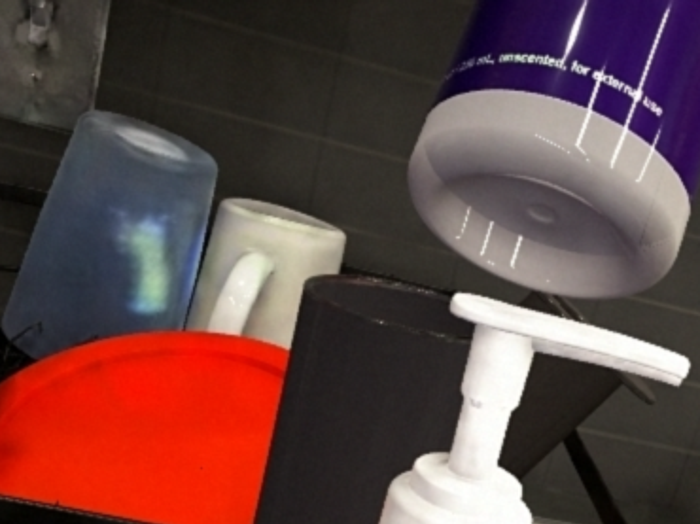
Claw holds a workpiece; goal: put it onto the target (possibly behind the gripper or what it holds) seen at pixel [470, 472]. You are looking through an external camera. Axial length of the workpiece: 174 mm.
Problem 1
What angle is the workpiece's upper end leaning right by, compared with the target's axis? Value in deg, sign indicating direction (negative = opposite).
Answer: 4

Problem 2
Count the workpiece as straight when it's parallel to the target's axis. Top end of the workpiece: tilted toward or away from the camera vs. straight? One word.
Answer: away

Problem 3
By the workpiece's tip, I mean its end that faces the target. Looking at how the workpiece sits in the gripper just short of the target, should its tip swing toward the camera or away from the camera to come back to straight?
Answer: Its tip should swing 33° away from the camera.

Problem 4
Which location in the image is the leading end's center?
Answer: [532, 239]

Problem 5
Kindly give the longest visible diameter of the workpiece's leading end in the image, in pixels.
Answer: 267 px

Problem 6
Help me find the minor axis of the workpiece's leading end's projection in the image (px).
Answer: 120 px

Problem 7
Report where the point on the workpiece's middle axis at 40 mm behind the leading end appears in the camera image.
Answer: [602, 45]

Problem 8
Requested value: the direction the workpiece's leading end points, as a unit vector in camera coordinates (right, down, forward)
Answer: [-0.31, 0.91, -0.26]

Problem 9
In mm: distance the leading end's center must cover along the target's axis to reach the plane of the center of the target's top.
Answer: 42.6 mm

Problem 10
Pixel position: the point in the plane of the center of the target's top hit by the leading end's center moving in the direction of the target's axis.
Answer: [469, 470]
